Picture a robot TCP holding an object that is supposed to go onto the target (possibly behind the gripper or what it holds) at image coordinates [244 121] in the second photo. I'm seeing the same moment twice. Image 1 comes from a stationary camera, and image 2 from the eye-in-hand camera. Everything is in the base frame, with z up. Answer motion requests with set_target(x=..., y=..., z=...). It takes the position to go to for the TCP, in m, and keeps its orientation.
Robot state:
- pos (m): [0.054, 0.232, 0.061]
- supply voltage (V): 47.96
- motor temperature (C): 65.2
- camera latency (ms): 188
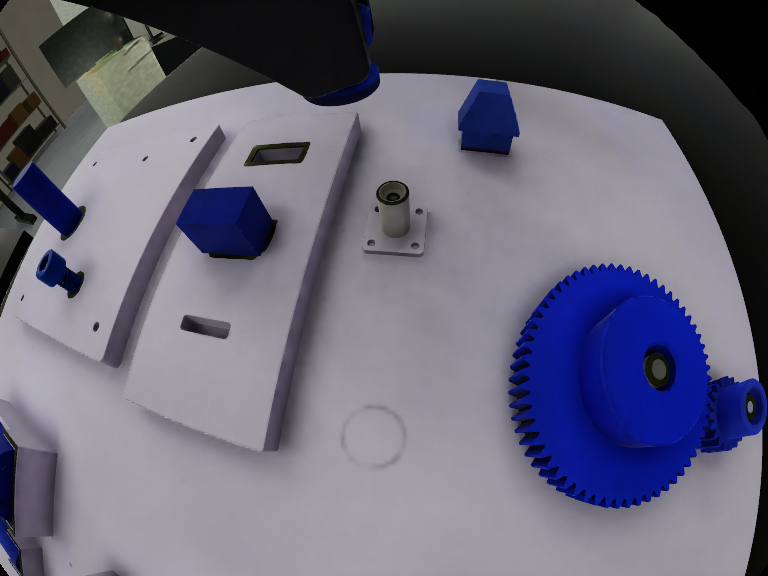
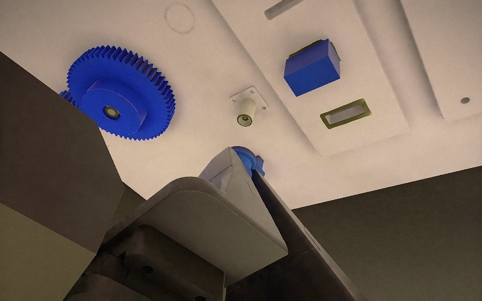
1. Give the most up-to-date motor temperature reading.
65.2 C

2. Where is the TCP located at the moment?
[0.054, 0.232, 0.061]
